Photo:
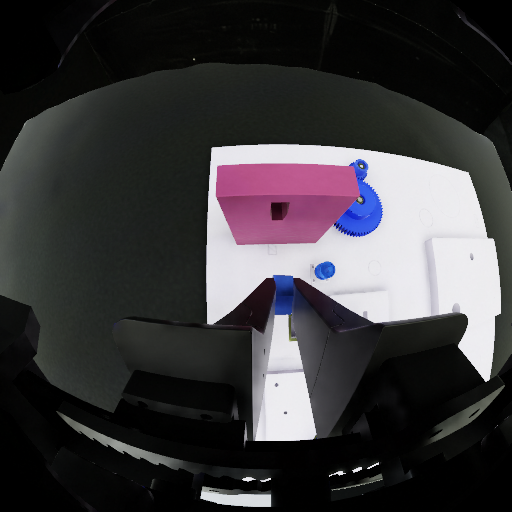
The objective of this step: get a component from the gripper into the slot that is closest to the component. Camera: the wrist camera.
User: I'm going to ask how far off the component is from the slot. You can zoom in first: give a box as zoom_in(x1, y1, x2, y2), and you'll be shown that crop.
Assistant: zoom_in(230, 160, 410, 340)
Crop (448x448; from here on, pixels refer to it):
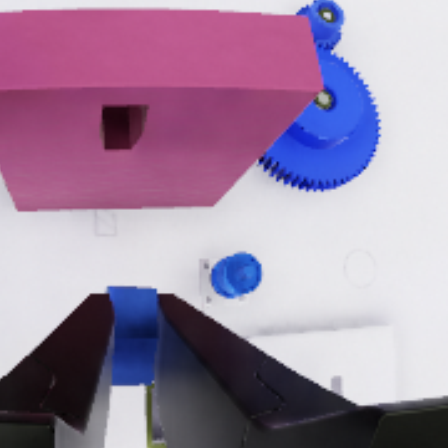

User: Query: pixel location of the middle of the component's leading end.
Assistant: (128, 284)

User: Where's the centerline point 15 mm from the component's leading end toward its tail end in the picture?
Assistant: (129, 351)

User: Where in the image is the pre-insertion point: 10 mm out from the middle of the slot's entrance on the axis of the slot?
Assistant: (124, 171)

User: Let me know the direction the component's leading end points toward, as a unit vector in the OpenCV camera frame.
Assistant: [0.02, -0.90, 0.44]

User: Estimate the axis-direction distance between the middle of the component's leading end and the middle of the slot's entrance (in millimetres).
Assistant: 35 mm

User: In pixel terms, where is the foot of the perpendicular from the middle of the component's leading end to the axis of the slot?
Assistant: (129, 283)

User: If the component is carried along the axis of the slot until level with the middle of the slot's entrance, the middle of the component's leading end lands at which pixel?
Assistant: (120, 130)

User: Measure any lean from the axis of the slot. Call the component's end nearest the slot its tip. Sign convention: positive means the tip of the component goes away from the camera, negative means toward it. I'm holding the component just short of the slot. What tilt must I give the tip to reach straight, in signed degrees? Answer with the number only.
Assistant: -16

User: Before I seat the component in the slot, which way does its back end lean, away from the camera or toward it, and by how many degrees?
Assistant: Toward the camera, by 16 degrees.
